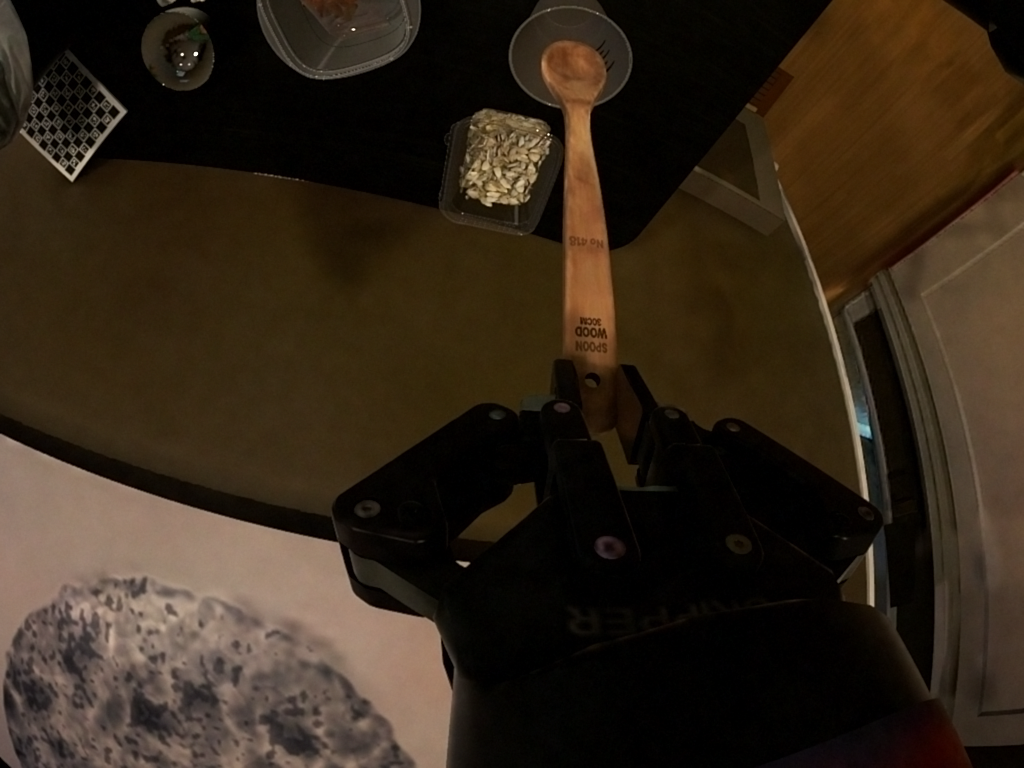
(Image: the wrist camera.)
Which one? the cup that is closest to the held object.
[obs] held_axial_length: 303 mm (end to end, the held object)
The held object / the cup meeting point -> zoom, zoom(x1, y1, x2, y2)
zoom(420, 0, 680, 260)
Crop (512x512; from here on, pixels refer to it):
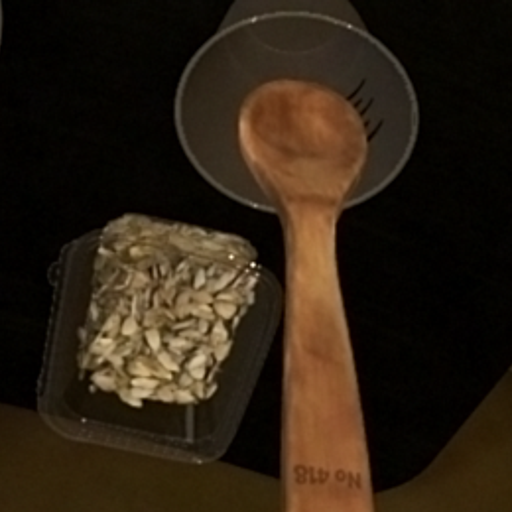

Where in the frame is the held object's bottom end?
(298, 86)

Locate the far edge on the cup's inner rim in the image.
(300, 213)

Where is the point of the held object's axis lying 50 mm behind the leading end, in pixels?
(303, 141)

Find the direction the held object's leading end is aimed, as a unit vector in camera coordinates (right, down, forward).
[0.06, -0.93, 0.37]

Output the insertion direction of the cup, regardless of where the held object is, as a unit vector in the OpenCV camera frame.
[0.09, -0.90, 0.42]

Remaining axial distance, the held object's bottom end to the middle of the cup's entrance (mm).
1.7 mm

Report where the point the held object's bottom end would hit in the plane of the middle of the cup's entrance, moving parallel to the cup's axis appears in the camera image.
(298, 85)

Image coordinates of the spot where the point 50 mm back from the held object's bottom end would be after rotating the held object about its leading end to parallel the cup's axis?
(300, 133)

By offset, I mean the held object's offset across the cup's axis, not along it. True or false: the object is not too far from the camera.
True

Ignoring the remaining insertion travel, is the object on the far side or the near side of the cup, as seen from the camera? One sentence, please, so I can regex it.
It is on the near side.

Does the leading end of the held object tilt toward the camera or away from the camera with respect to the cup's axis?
Toward

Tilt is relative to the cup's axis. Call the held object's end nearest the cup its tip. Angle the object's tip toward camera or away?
away

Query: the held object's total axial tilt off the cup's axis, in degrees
4°
